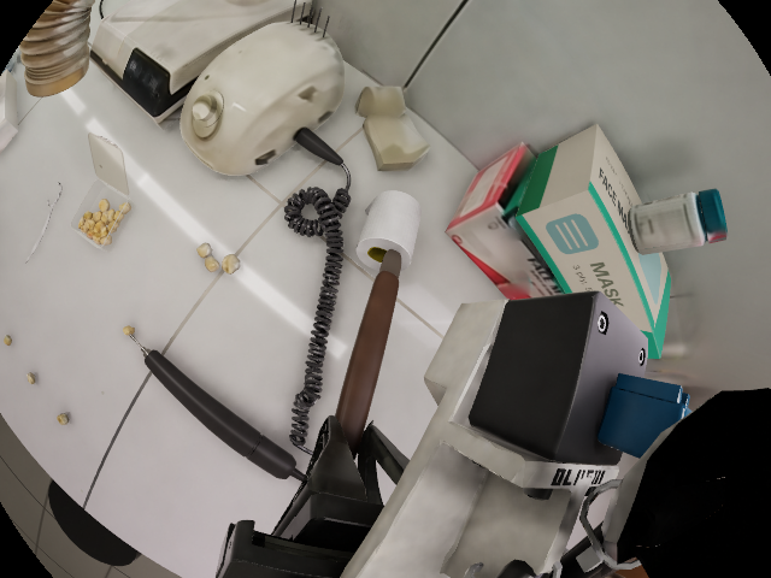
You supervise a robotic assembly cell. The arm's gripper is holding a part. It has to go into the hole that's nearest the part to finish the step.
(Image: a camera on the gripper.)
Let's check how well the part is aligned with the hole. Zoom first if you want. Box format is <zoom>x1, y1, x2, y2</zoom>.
<zoom>340, 200, 480, 340</zoom>
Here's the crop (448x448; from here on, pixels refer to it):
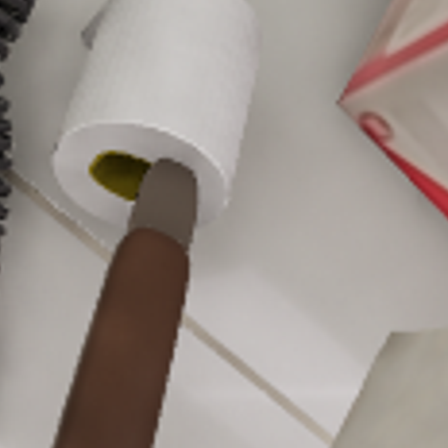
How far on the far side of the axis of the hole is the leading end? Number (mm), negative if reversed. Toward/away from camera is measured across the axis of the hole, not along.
-13
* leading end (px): x=178, y=163
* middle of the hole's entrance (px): x=138, y=181
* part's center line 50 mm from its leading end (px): x=128, y=350
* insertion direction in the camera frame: [0.22, -0.84, 0.50]
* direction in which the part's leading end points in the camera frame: [0.22, -0.82, 0.52]
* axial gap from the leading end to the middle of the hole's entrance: 1 mm
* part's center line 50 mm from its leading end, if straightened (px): x=128, y=353
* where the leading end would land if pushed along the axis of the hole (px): x=179, y=159
